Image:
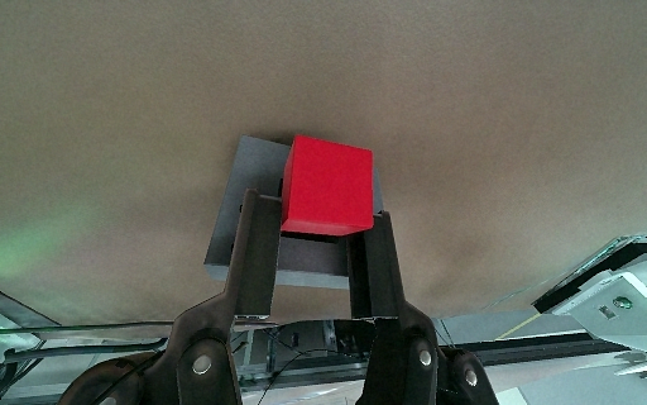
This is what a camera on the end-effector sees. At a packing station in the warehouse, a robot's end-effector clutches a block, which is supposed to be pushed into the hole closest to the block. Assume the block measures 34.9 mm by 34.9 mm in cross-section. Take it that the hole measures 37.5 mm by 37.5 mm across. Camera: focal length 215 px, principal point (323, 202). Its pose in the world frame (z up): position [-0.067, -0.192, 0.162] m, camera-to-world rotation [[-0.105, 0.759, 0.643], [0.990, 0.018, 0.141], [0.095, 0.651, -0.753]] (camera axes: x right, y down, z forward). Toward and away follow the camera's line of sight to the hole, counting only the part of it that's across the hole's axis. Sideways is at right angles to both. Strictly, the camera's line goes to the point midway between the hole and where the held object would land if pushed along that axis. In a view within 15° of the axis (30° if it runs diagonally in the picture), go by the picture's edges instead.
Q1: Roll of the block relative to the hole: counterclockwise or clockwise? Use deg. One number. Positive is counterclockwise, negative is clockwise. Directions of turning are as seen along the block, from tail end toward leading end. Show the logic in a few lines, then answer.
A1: Across its leading end, its midline runs from (281, 197) to (342, 205)
Matched to the hole, that would run from (281, 196) to (342, 206)
So it's rolled about 2° counterclockwise
Final answer: 2
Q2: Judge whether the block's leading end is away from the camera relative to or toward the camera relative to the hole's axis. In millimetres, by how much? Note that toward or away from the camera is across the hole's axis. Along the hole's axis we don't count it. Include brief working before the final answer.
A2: Leading end at (313, 201), hole at (308, 209)
Gap along the axis ≈ 10.7 mm
Pushed straight in, it lands at (308, 210)
Its miss has a component of 0.7 px toward the camera
Scale that way ≈ 1.45 px/mm
Offset = 0.7 / 1.45 = 0.5 mm
Final answer: Toward, 0.5 mm
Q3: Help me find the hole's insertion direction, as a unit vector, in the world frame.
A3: [0.92, -0.20, -0.33]
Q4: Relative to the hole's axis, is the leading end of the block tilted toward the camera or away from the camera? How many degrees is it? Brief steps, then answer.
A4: If it were straight, the block would be seen about 34° from end-on
It's seen about 20° from end-on
Its tail end leans 34 - 20 = 14° toward the camera, so its leading end points away from the camera
Final answer: Away, 14°
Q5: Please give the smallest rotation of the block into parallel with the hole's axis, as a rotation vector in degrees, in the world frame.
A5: [-4, -15, -1]
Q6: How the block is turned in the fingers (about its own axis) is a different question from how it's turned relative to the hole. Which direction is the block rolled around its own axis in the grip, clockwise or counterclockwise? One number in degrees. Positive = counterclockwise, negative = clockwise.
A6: 2
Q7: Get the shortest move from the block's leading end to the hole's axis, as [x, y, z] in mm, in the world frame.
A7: [-0.1, 0.2, -0.4]
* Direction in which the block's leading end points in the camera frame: [-0.29, 0.24, 0.93]
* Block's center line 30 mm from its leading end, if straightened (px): (332, 168)
